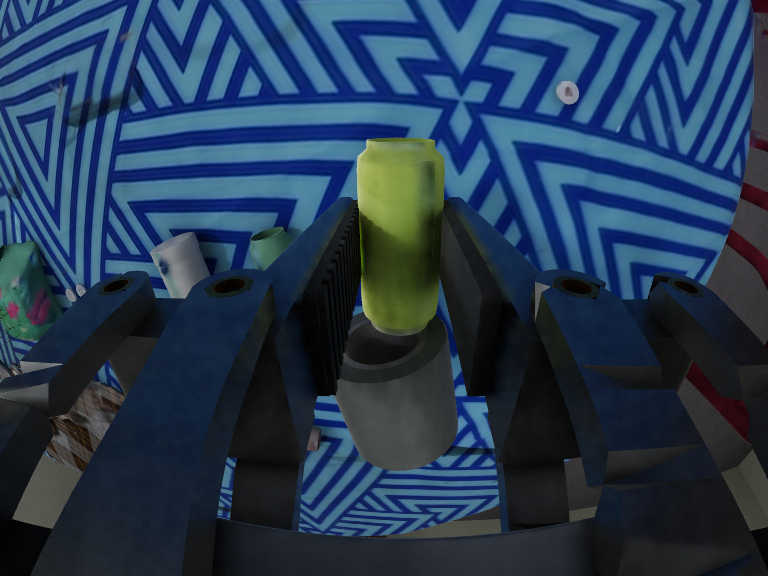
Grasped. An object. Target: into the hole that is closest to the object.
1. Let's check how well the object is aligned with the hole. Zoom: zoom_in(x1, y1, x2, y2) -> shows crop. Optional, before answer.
zoom_in(260, 40, 600, 380)
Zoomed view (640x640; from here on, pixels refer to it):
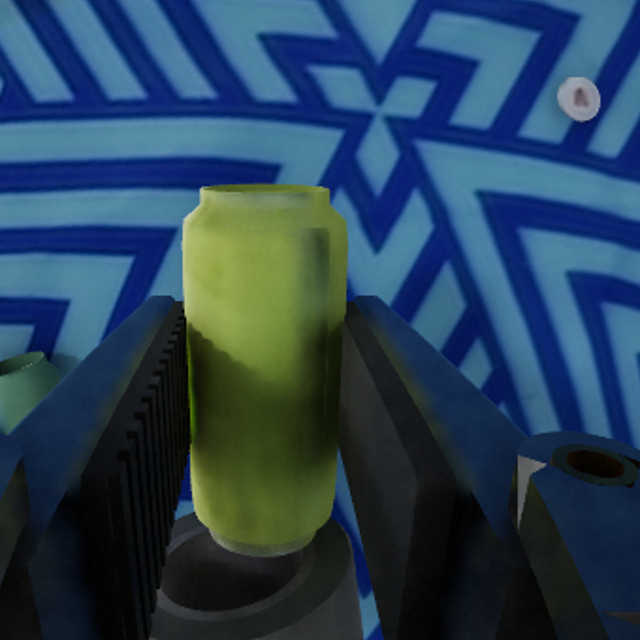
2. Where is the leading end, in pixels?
(262, 526)
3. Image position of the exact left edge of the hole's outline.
(158, 579)
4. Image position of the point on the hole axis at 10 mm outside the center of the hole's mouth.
(217, 513)
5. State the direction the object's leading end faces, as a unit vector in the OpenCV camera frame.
[0.01, 0.89, 0.47]
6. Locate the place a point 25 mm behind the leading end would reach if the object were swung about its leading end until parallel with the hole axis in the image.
(233, 393)
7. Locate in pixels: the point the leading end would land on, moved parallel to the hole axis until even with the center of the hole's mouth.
(265, 539)
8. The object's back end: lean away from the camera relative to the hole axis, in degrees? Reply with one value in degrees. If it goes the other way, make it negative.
-1
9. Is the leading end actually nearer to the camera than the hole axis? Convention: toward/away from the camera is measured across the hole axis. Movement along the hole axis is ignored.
no
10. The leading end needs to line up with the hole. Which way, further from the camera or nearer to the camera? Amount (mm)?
nearer, 4.6 mm
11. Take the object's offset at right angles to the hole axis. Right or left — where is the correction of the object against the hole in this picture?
Left
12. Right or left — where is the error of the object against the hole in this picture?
Right
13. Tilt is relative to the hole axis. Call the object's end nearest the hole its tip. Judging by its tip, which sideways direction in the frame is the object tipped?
Left
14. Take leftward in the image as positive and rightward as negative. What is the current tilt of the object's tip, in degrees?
11°
